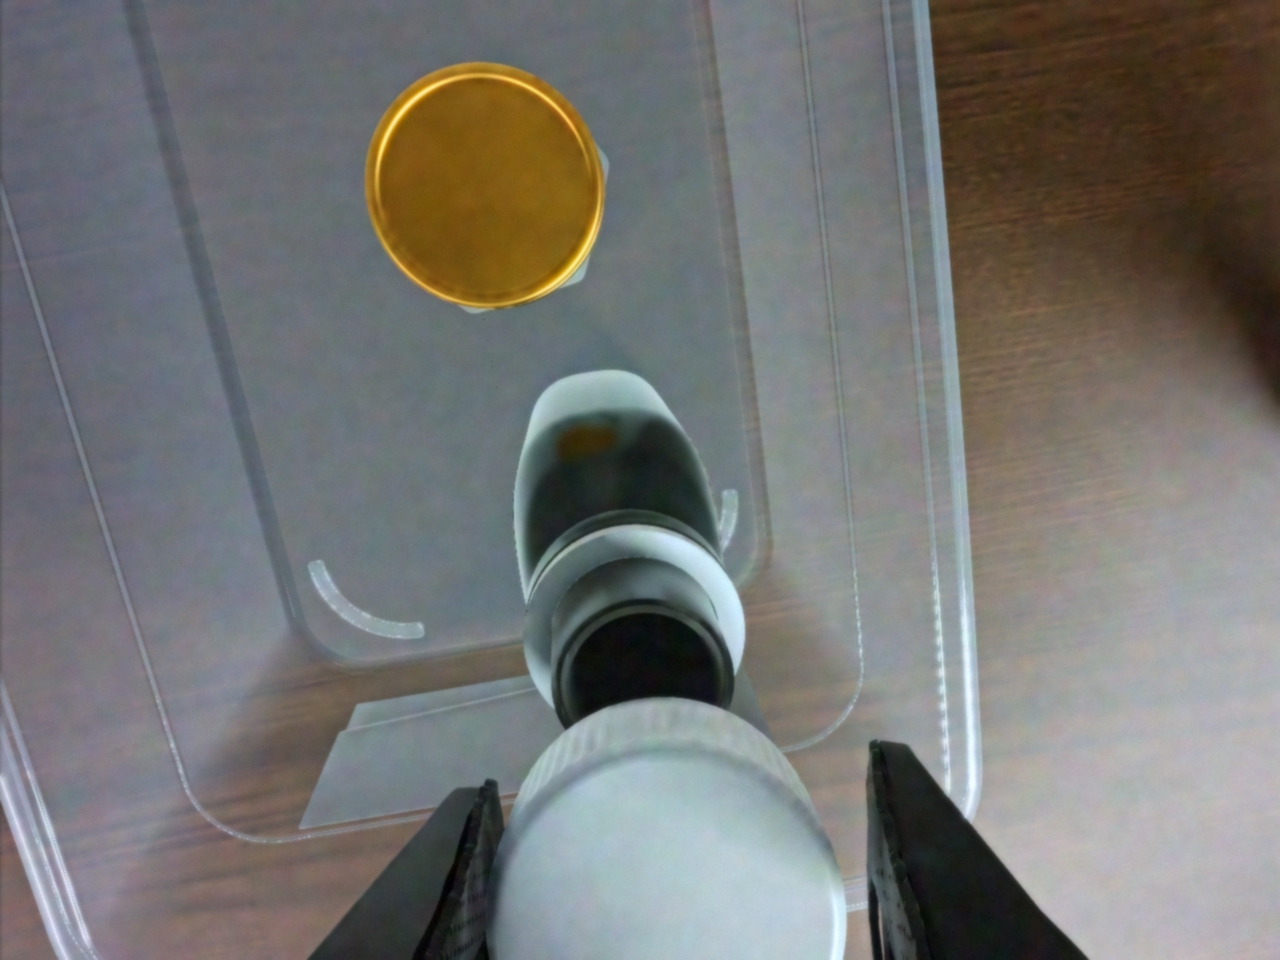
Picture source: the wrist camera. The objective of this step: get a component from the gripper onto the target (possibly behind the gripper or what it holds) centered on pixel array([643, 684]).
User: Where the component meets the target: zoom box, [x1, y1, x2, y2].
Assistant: [350, 320, 990, 960]
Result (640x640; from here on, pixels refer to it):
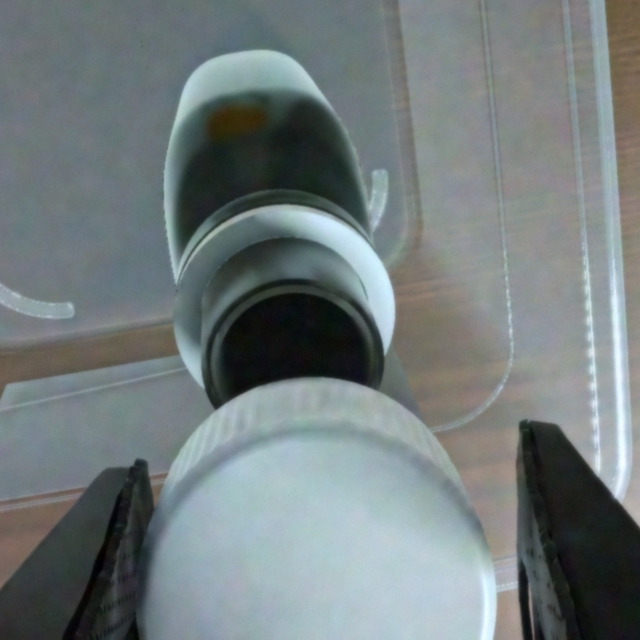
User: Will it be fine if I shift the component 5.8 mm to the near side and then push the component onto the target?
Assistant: Not yet. Tilt the component's rear end 2° right and 14° to the far side, pivoting on its leading end. Then make that move, and push it straight on.
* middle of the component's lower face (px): (312, 532)
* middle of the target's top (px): (293, 364)
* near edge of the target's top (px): (278, 276)
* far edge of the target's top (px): (307, 447)
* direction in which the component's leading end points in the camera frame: [0.01, 0.01, 1.00]
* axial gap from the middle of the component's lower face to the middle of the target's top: 25.6 mm
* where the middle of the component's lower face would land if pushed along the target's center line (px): (292, 409)
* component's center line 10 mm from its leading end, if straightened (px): (323, 599)
